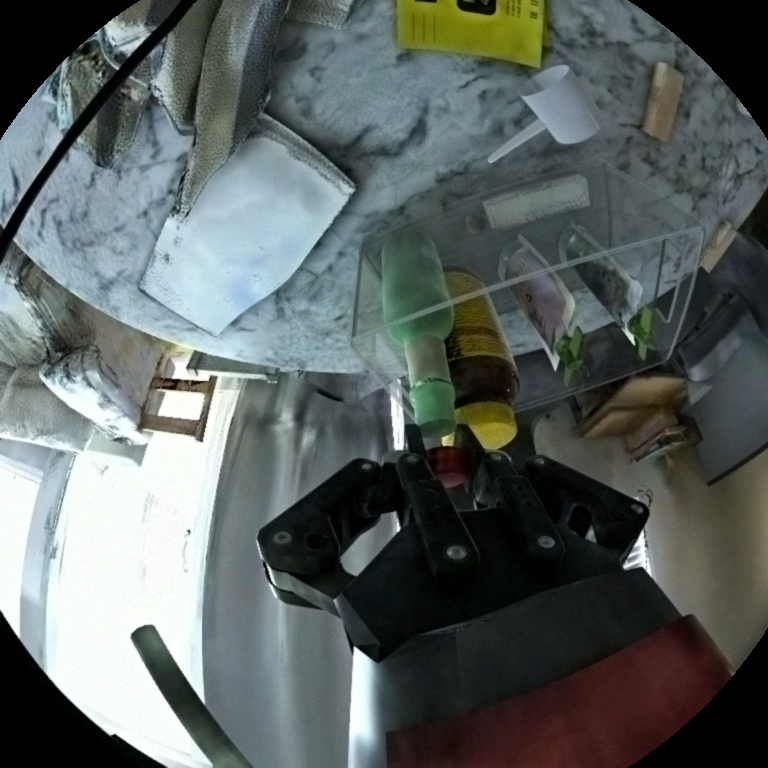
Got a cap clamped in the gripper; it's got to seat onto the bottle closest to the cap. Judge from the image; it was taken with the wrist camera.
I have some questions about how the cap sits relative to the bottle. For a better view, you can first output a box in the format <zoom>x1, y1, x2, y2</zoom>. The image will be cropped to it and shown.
<zoom>390, 390, 490, 490</zoom>
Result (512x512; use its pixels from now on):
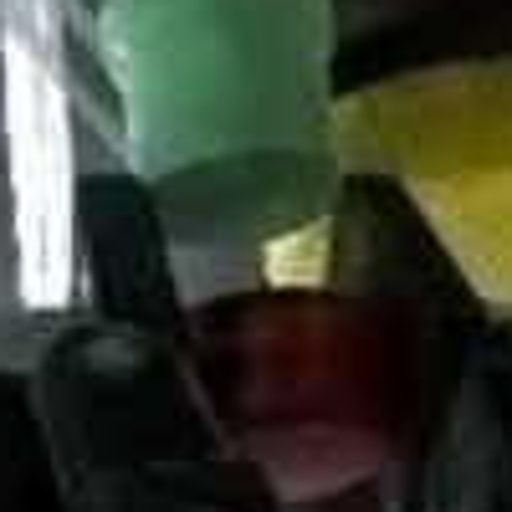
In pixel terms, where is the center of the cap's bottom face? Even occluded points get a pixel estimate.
(257,342)
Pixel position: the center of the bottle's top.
(241,202)
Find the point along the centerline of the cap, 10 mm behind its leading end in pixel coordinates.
(268,436)
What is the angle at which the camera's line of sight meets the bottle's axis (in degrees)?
62.8
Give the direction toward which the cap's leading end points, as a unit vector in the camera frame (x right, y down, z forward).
[-0.02, -0.78, 0.63]
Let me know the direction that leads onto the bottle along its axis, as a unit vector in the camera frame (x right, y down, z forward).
[-0.03, -0.80, 0.59]
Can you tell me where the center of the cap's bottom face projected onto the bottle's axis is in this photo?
(259,350)
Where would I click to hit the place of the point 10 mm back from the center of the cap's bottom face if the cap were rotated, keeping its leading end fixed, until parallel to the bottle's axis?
(268,438)
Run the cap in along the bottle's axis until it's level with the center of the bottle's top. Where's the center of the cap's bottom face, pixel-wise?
(238,193)
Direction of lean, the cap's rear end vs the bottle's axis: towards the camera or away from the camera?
Towards
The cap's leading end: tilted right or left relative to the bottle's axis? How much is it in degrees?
0.0 degrees
